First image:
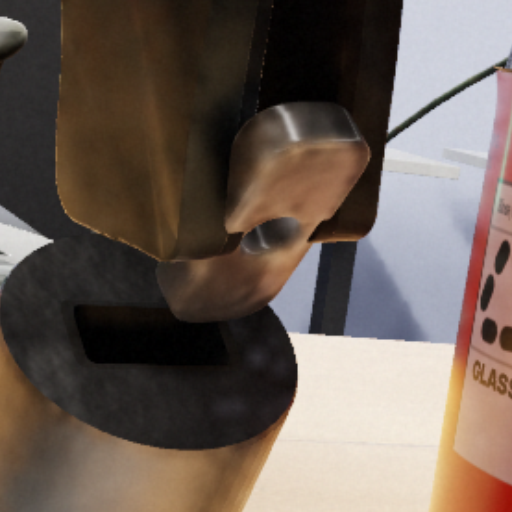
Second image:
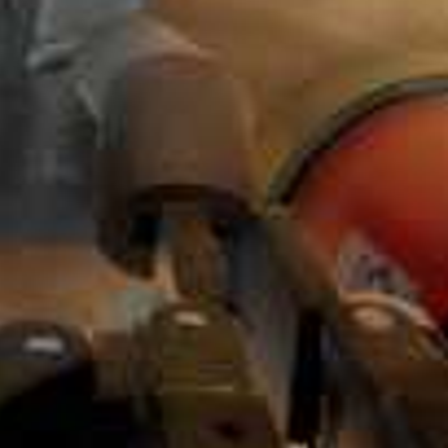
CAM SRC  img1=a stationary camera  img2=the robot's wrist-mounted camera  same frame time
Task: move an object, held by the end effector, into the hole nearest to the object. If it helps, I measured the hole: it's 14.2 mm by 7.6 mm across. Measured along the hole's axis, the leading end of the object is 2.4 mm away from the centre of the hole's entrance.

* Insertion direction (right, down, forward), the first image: [-0.36, 0.72, 0.59]
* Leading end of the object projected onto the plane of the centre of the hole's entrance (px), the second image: [208, 232]
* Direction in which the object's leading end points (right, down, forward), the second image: [0.00, -0.87, 0.50]
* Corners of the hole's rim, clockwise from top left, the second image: [145, 215], [223, 229], [208, 255], [133, 241]
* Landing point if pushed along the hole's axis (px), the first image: [195, 320]

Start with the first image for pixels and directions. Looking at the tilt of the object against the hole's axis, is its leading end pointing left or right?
Left

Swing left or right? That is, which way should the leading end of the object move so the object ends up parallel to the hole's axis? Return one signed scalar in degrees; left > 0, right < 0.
-8
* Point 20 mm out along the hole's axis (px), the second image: [182, 331]
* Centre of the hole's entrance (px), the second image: [177, 235]
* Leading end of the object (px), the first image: [203, 302]

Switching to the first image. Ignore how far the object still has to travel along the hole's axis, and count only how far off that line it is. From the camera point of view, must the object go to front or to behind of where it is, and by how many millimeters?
To front, 4.4 mm

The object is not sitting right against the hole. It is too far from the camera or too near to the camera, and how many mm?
Too far from the camera, by 4.4 mm.

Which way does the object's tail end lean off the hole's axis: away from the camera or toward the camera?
Toward

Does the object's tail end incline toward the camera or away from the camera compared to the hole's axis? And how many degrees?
6 deg toward
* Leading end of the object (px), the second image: [209, 243]

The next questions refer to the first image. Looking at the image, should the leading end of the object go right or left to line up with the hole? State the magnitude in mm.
3.3 mm left

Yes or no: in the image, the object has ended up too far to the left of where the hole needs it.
No
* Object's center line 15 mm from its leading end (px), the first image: [270, 200]
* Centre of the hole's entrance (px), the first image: [152, 335]
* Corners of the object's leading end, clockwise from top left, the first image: [148, 284], [236, 277], [257, 319], [168, 328]
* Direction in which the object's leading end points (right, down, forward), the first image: [-0.47, 0.61, 0.64]
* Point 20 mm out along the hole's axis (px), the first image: [216, 170]

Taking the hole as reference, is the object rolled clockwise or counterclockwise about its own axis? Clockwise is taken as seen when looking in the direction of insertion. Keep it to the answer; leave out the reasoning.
Counterclockwise

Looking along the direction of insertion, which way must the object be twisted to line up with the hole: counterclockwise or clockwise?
clockwise

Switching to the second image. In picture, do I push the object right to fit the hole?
No
